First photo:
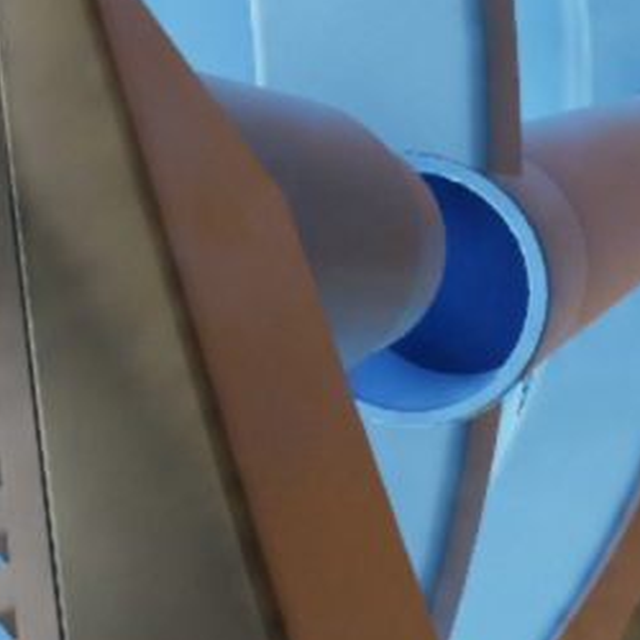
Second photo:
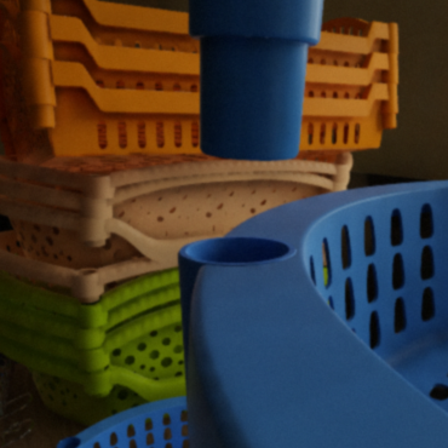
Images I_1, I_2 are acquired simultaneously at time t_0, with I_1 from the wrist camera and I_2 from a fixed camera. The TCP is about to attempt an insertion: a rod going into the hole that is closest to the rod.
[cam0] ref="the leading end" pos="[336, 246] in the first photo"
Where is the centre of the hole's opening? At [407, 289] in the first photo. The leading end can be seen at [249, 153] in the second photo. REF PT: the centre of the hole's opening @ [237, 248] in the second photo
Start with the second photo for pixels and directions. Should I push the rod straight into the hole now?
Not yet. Swing the rod's rear end 3 degrees to the left and 5 degrees further from the camera, pivoting on its leading end. Move the rod 2.3 mm to the left and 4.8 mm further from the camera. Then slide it straight in.

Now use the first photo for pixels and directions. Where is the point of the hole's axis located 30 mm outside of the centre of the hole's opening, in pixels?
[339, 322]

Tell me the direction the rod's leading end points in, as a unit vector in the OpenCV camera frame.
[0.41, 0.06, 0.91]

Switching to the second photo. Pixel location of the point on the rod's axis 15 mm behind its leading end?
[253, 61]

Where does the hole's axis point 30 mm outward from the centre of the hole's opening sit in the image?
[235, 85]

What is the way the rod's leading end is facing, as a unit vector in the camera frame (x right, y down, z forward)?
[-0.05, 0.95, 0.31]

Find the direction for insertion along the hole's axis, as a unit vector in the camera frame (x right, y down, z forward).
[0.00, 0.97, 0.23]

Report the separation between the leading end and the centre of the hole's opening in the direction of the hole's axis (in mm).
18.4 mm

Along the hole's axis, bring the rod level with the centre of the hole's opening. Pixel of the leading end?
[249, 255]

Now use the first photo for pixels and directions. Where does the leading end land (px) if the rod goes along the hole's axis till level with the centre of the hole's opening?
[377, 231]
